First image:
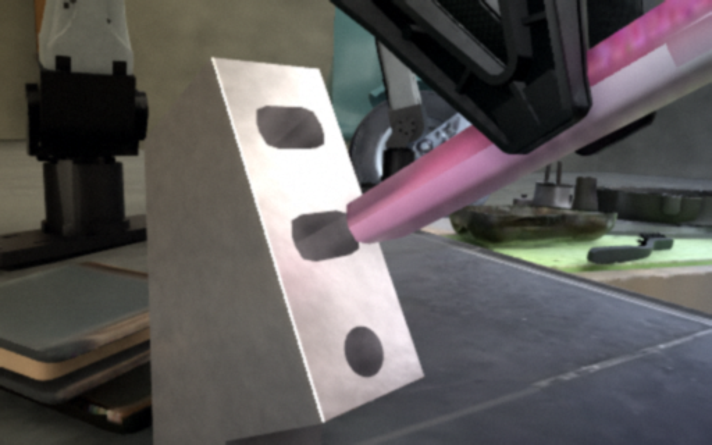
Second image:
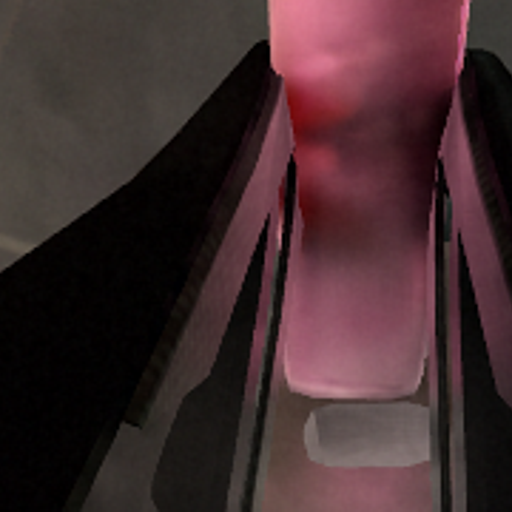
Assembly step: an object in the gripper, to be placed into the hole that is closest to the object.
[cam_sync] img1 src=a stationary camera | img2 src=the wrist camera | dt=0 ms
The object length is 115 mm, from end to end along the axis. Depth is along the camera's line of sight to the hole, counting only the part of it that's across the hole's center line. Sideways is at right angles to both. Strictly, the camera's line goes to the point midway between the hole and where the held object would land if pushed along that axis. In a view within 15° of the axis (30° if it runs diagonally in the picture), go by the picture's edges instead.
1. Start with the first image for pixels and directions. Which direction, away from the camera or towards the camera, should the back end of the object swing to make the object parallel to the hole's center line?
away

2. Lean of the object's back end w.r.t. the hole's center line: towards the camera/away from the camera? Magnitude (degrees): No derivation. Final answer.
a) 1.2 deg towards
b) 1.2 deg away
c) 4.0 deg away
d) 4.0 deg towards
d

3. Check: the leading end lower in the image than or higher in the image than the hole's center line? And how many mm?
lower, 2.9 mm

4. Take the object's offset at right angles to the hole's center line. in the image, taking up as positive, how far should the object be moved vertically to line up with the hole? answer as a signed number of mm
+2.9 mm

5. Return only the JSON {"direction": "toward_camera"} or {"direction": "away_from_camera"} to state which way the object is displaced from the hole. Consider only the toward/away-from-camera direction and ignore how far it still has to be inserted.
{"direction": "away_from_camera"}

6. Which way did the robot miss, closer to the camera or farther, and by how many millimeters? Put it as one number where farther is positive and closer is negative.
+1.3 mm
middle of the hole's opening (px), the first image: (326, 235)
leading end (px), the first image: (379, 218)
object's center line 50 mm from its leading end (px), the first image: (554, 123)
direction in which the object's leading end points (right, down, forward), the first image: [-0.58, 0.33, 0.75]
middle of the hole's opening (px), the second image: (370, 434)
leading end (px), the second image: (353, 371)
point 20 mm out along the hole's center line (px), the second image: (366, 377)
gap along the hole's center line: 17.7 mm
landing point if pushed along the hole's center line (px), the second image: (358, 422)
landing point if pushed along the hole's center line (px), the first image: (335, 243)
